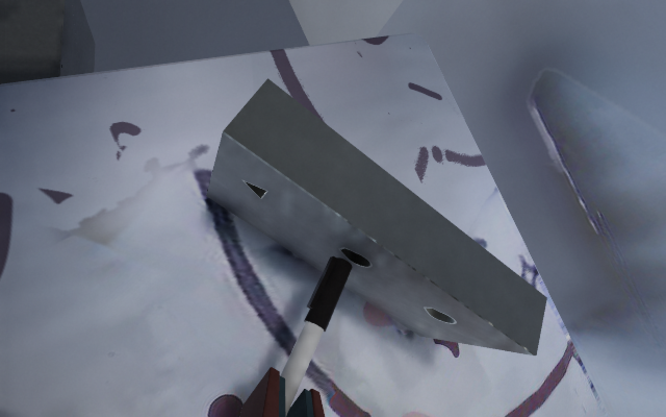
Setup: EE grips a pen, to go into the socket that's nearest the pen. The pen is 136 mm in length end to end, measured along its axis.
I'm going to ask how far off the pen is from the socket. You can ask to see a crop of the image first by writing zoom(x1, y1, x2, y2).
zoom(280, 210, 430, 360)
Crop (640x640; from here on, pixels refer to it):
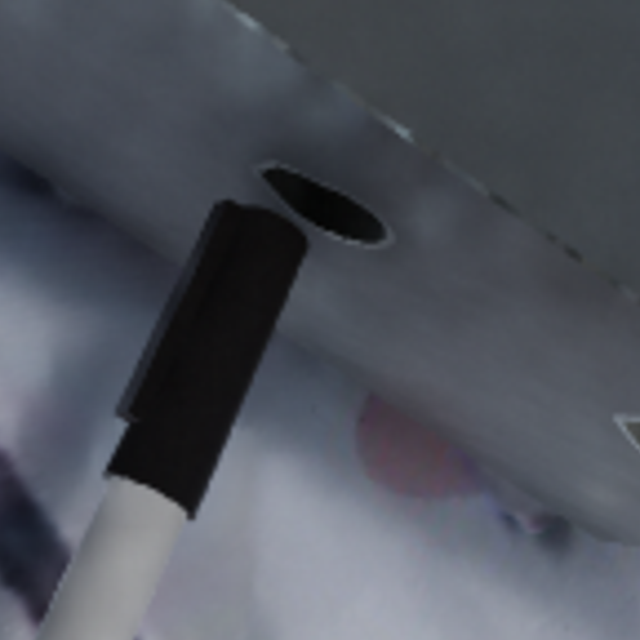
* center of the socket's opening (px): (323, 206)
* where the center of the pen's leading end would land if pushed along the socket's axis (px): (286, 180)
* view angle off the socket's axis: 71°
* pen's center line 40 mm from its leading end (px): (115, 547)
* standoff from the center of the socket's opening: 5.5 mm
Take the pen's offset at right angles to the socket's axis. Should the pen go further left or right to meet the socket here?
right
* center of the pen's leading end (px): (265, 220)
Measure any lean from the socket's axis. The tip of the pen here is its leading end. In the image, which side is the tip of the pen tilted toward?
Left
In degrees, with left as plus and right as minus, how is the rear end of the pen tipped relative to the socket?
-2°
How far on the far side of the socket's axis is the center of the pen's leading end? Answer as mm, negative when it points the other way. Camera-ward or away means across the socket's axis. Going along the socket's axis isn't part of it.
-2.2
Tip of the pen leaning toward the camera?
No
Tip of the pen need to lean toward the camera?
Yes
